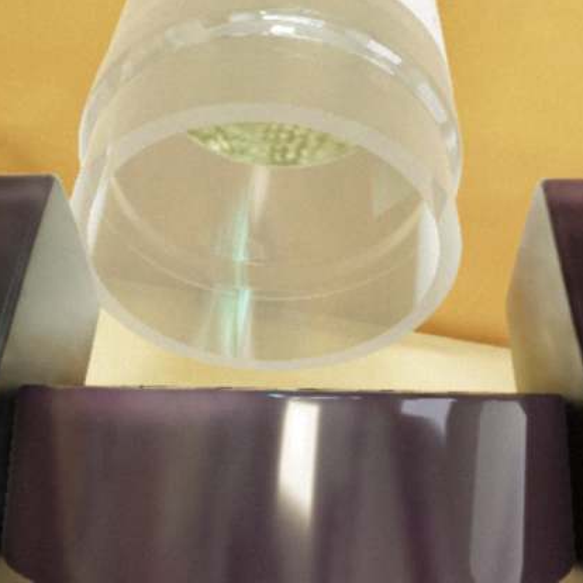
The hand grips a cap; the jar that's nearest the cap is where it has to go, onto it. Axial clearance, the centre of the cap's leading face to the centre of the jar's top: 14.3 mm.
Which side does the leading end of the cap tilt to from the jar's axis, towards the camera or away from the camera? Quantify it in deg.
33 degrees towards
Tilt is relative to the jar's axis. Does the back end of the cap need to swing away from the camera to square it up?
No
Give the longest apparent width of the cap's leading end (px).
546
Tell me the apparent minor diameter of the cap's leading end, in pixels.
2
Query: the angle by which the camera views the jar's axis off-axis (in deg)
49
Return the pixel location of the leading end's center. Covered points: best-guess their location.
(291, 388)
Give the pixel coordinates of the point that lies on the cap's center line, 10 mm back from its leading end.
(289, 518)
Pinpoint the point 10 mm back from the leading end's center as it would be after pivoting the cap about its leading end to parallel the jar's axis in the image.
(286, 506)
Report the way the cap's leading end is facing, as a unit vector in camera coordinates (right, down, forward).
[0.02, -0.95, 0.30]
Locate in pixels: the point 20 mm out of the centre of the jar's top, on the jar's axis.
(247, 449)
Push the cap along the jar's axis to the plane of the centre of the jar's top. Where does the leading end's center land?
(296, 260)
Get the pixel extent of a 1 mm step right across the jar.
10.2
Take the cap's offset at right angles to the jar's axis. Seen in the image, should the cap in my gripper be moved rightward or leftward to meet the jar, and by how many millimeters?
Leftward, 3.3 mm
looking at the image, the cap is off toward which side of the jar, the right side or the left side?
the right side
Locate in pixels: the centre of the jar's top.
(263, 257)
